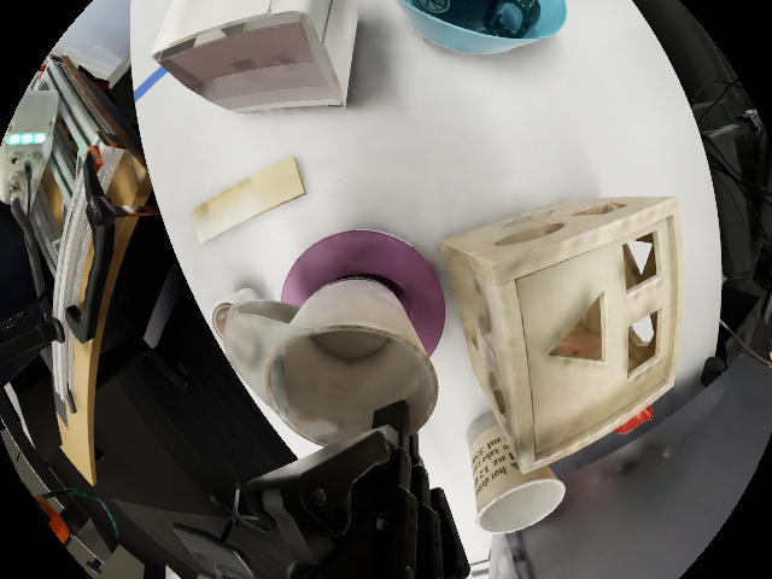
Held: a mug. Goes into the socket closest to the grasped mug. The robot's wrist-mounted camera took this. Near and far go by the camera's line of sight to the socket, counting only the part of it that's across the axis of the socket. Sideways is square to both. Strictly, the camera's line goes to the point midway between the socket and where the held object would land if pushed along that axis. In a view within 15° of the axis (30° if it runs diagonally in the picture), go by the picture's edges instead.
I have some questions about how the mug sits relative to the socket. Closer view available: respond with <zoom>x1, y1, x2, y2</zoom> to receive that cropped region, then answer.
<zoom>230, 180, 470, 420</zoom>
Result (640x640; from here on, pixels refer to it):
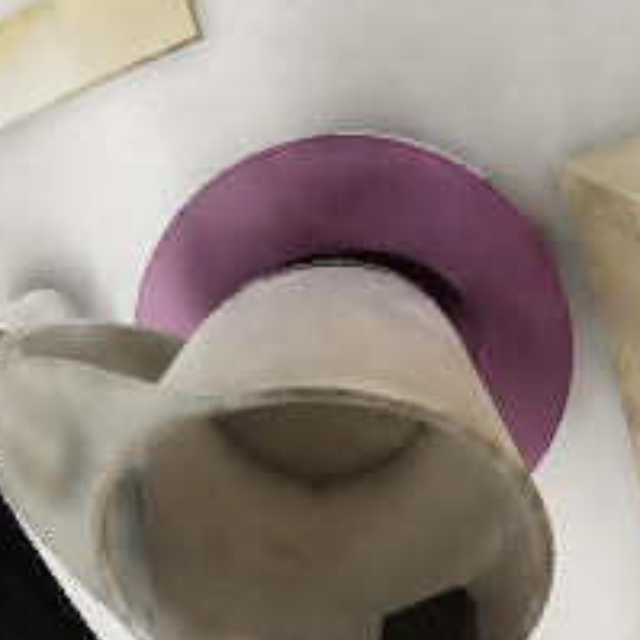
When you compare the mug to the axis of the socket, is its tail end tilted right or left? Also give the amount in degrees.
right, 7.7°
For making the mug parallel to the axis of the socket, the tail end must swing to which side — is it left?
yes
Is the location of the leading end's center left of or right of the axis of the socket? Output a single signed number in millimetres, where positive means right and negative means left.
-5.8
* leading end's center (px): (322, 376)
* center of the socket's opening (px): (346, 365)
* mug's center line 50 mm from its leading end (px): (323, 447)
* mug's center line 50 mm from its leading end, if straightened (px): (295, 444)
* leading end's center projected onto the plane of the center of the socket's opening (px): (327, 364)
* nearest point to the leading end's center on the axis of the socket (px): (342, 377)
